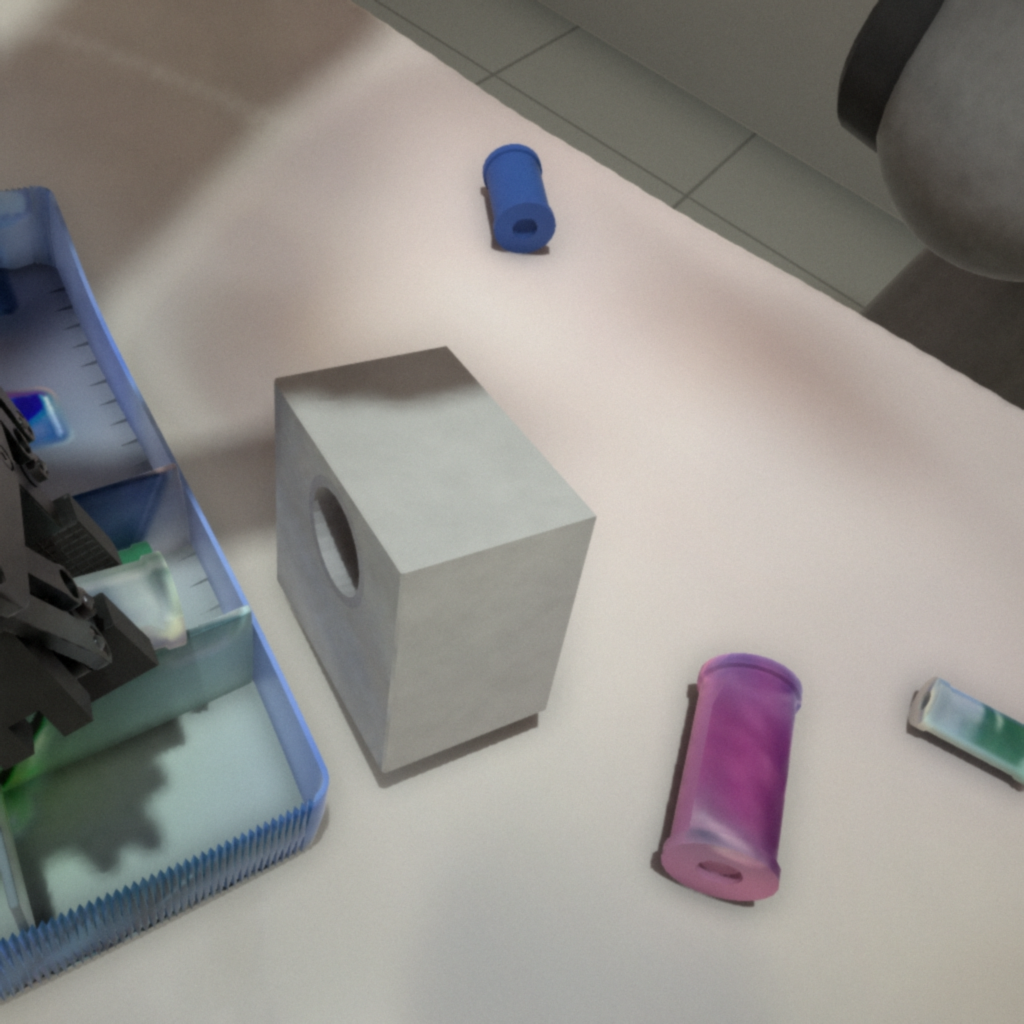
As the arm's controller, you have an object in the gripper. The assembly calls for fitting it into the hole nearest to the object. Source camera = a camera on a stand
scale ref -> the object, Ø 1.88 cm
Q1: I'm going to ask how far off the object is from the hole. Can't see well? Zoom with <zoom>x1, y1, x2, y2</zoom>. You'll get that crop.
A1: <zoom>20, 430, 370, 780</zoom>
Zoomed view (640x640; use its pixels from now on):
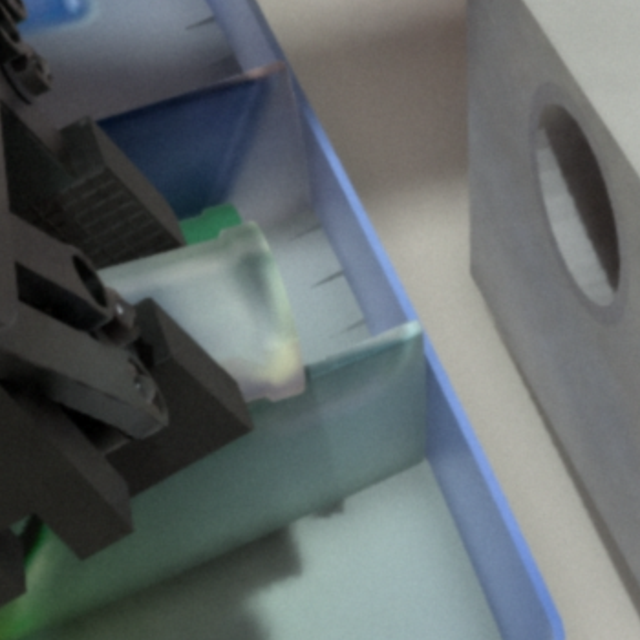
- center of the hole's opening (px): (576, 205)
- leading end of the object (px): (276, 307)
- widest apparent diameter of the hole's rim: 210 px
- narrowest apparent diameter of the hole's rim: 64 px
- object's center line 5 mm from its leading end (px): (228, 321)
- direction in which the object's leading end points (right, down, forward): [0.85, -0.25, 0.45]
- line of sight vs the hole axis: 73 degrees
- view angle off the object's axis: 82 degrees
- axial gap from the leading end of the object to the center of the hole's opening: 34 mm
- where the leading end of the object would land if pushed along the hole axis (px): (573, 224)
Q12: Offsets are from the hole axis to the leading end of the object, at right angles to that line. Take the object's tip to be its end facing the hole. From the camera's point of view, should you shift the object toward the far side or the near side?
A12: The near side
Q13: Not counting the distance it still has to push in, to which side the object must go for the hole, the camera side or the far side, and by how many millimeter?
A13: To the camera side, 3 mm.
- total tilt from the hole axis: 1 degree
